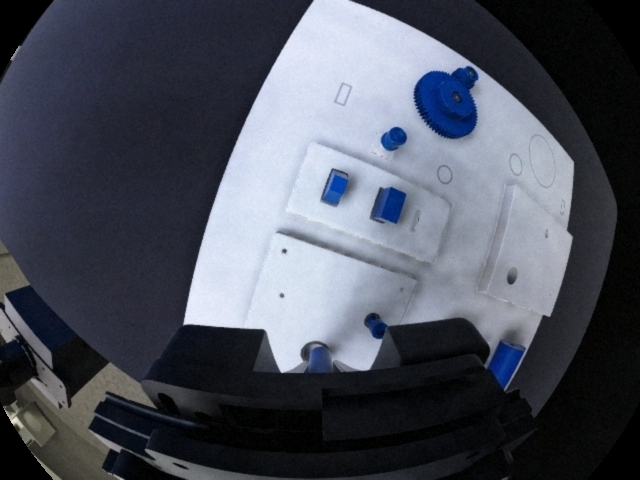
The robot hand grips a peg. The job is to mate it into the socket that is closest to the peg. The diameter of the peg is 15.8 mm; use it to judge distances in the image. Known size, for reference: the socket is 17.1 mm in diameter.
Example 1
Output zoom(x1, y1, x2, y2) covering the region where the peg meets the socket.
zoom(280, 300, 380, 400)
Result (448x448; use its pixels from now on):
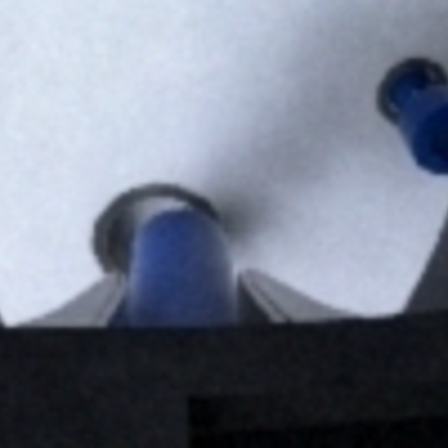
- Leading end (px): (181, 250)
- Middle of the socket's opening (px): (157, 240)
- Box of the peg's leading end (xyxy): [133, 207, 229, 293]
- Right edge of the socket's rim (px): (208, 230)
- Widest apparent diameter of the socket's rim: 103 px
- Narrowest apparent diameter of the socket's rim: 83 px
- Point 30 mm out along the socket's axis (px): (178, 346)
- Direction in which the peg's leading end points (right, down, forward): [-0.02, 0.09, 1.00]
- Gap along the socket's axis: 3.5 mm
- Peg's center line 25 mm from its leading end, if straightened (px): (201, 339)
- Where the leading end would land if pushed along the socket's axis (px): (179, 240)
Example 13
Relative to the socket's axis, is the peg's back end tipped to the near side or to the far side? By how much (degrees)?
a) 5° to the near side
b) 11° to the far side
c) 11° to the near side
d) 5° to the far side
c
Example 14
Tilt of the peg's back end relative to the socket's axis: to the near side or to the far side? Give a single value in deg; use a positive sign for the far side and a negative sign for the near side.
-11
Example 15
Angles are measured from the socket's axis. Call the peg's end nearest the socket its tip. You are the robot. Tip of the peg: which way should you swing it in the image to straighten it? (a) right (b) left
b
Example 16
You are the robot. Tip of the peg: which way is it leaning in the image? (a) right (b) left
a
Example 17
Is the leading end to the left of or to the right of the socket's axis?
Right
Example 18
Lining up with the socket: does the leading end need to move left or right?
Left
